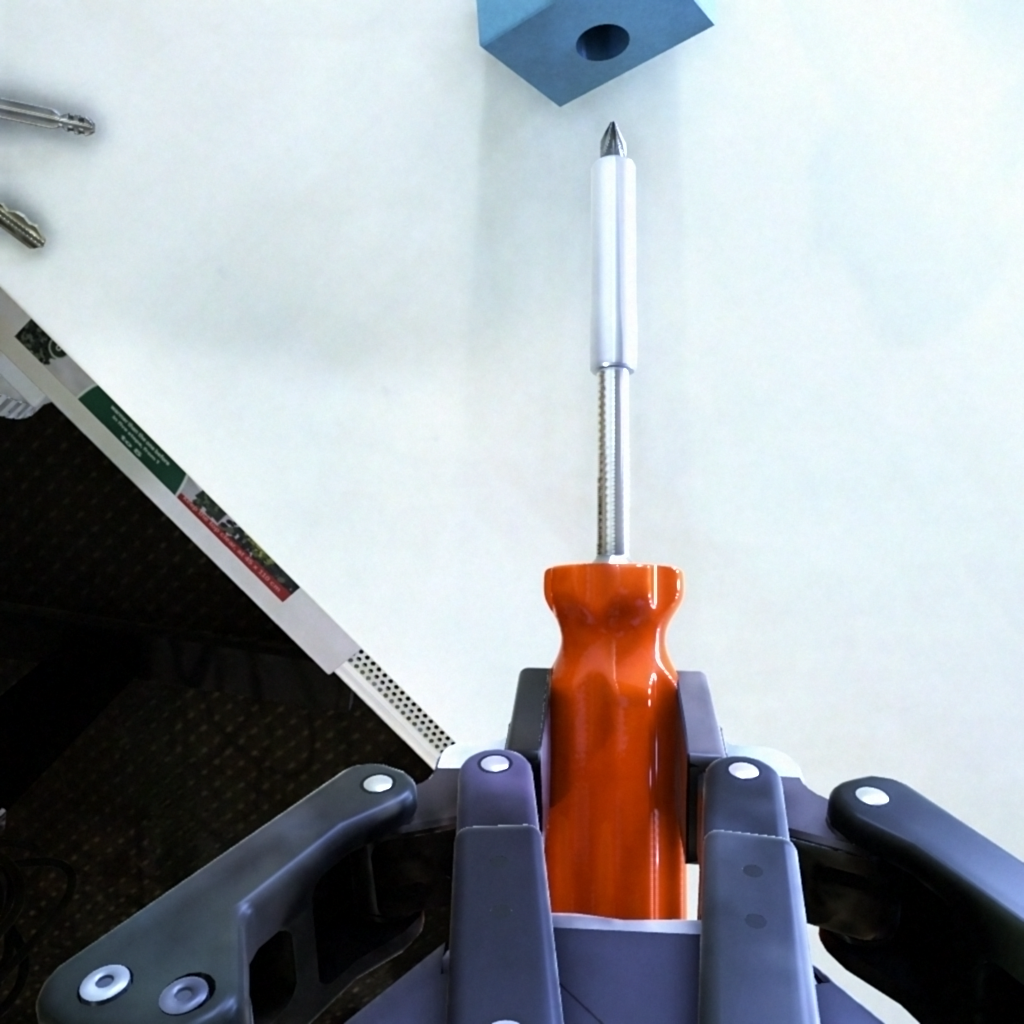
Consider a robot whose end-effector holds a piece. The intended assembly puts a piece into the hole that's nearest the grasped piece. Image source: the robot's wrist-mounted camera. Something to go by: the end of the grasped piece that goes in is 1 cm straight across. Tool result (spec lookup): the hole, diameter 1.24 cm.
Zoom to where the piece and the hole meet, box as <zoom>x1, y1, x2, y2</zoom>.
<zoom>470, 0, 760, 290</zoom>
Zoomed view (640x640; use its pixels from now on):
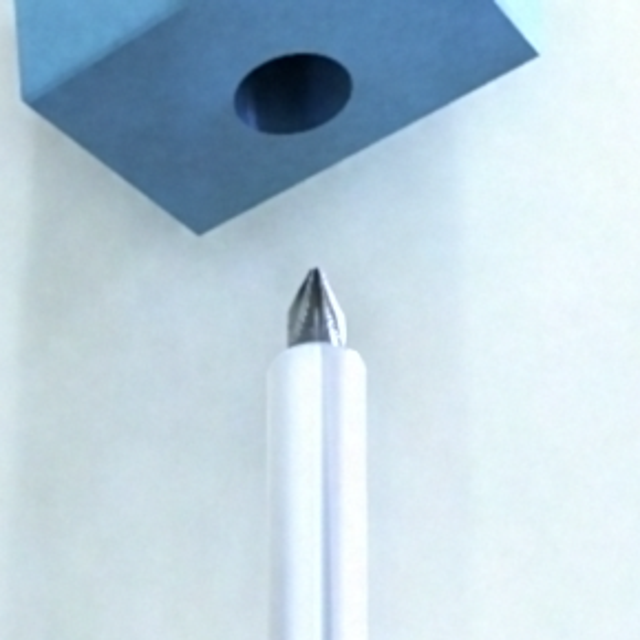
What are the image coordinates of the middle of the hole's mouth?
[292, 95]
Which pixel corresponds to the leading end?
[315, 269]
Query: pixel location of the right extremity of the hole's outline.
[352, 84]
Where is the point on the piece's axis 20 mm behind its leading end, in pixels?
[315, 448]
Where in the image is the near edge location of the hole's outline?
[288, 54]
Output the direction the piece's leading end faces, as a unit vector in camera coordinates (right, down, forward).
[0.02, -0.99, 0.15]
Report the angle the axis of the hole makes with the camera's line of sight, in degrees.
53.6
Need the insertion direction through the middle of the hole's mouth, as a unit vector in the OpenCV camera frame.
[-0.07, -0.99, 0.15]
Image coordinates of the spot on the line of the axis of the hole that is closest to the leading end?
[307, 254]
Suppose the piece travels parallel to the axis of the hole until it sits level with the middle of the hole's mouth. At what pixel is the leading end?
[301, 112]
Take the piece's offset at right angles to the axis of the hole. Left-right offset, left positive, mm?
-0.7 mm
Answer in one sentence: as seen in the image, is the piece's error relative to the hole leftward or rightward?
Its error is rightward.
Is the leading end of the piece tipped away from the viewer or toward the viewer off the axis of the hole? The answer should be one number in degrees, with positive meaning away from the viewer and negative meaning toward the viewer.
0.9
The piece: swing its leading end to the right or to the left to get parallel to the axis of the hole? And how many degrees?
4.9° left
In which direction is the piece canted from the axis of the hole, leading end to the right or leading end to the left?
Right
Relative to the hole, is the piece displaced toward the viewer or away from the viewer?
Away from the viewer
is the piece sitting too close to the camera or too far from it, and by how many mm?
too far from the camera, 3.0 mm
